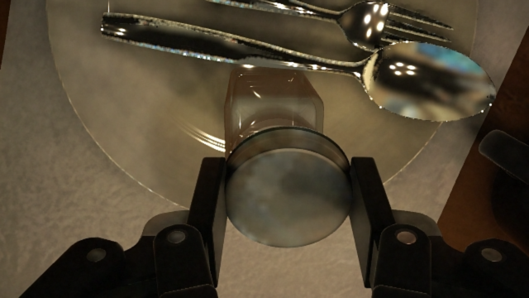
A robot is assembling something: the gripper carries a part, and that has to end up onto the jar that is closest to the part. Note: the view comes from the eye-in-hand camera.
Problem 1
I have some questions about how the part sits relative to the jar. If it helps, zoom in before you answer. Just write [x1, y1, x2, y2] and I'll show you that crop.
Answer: [200, 58, 440, 298]
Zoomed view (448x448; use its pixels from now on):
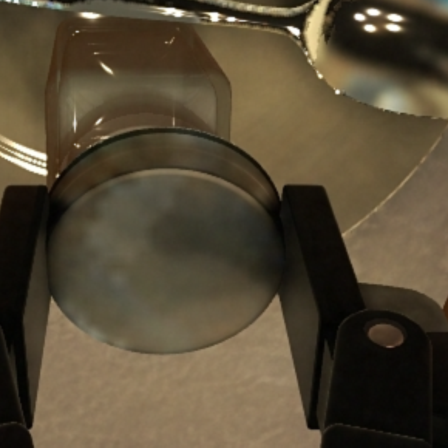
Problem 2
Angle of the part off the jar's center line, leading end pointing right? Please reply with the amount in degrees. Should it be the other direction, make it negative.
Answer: 5
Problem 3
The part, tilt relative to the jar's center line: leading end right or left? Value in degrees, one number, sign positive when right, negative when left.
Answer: 5
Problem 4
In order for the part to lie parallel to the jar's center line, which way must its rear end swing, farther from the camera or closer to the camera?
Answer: Closer
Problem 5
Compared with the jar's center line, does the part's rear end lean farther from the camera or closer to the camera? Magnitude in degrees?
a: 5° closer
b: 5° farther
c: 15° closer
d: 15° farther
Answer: d
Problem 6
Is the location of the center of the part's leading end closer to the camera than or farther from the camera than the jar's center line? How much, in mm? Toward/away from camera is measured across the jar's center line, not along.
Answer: 1.9 mm closer
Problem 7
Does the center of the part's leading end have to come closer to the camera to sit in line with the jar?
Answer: No
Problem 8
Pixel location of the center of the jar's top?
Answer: (144, 202)
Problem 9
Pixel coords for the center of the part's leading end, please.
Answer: (162, 228)
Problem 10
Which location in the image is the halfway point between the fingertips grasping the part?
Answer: (161, 224)
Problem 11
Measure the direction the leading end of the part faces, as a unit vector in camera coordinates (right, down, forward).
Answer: [0.00, -0.55, 0.84]
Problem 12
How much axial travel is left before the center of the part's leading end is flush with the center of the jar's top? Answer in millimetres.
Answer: 20.7 mm
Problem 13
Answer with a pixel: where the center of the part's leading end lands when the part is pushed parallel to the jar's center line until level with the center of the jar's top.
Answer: (154, 191)
